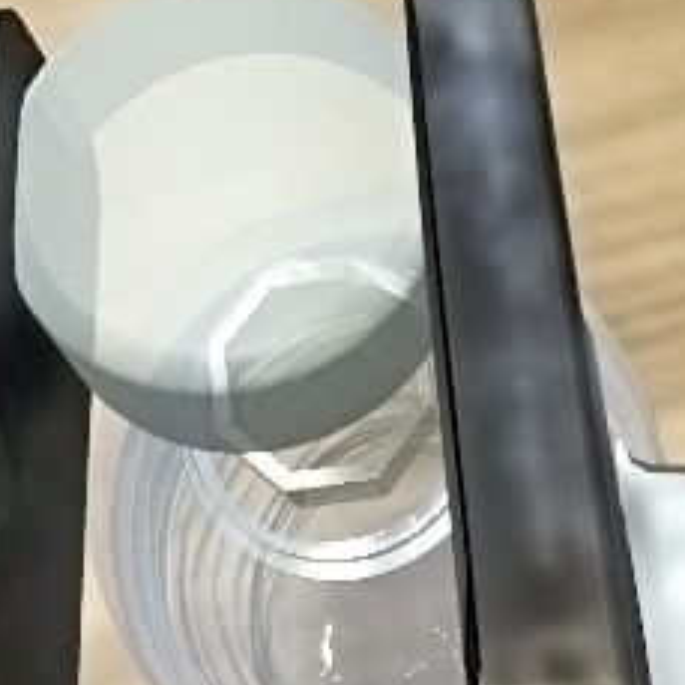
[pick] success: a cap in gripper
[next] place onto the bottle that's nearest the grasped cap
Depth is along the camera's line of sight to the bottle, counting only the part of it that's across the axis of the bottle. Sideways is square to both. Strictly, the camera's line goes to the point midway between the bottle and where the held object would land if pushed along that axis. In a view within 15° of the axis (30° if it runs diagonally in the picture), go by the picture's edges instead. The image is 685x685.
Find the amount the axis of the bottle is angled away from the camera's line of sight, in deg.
17°
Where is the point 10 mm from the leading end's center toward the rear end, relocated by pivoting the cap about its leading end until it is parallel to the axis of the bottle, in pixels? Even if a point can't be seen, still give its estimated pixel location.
(219, 176)
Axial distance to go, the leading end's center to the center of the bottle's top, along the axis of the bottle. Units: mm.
49.1 mm
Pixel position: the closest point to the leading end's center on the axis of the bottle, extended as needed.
(211, 158)
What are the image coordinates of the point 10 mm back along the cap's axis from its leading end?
(220, 162)
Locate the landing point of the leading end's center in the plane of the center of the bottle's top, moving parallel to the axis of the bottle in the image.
(348, 432)
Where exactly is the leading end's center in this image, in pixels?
(250, 238)
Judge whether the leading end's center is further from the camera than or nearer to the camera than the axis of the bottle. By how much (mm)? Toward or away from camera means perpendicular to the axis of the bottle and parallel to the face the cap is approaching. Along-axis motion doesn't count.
nearer, 5.8 mm
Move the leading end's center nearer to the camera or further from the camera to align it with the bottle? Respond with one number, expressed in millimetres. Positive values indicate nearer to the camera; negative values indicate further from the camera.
-5.8
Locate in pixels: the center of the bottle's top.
(318, 372)
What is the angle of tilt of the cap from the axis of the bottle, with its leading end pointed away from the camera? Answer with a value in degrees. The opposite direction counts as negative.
-4
